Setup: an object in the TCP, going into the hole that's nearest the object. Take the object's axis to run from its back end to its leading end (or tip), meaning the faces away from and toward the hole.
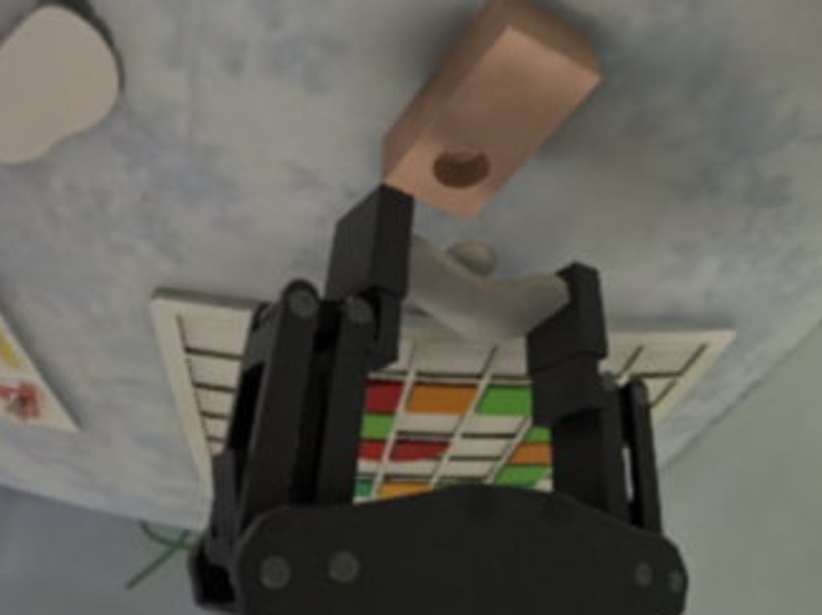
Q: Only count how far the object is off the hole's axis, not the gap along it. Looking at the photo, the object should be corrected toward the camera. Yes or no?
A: Yes

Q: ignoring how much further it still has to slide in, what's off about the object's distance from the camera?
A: it's too far
